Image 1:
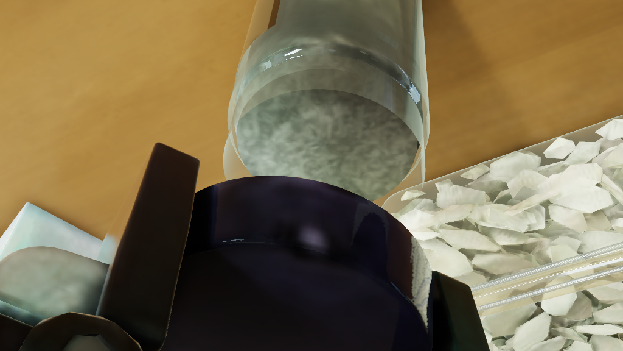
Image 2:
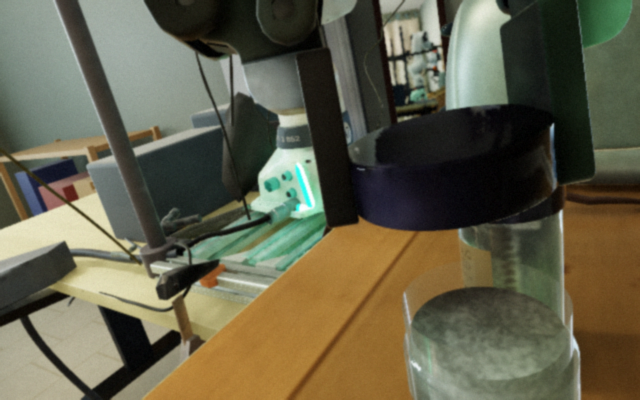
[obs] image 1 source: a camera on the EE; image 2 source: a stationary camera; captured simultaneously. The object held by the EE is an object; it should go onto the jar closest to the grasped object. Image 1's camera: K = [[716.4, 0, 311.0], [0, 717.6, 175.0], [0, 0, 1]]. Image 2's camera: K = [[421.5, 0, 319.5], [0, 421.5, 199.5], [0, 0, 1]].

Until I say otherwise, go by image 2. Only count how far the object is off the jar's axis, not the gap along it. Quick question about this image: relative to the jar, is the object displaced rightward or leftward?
It's displaced leftward.
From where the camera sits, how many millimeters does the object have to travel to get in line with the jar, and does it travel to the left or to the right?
4.8 mm, to the right
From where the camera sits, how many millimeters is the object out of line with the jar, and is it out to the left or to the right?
4.8 mm, to the left
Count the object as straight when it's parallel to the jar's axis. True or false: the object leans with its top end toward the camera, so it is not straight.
True
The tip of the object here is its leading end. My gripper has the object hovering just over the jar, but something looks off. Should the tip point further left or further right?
Further left.
